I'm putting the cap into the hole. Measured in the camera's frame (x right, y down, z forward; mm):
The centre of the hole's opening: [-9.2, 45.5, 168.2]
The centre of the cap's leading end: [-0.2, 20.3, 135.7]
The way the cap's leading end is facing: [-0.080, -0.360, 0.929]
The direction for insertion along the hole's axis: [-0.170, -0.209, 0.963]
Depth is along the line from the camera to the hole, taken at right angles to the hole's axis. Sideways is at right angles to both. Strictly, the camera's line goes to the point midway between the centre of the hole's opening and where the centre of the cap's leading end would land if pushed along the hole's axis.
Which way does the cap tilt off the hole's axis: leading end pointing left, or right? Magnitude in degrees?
7° right

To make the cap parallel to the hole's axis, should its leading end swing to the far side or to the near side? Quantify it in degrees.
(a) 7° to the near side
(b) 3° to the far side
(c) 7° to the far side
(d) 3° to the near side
c

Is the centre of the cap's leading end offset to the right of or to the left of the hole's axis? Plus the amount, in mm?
13 mm right

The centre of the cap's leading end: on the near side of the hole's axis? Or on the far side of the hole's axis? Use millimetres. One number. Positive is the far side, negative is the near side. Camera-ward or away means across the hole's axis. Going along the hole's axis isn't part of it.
-29
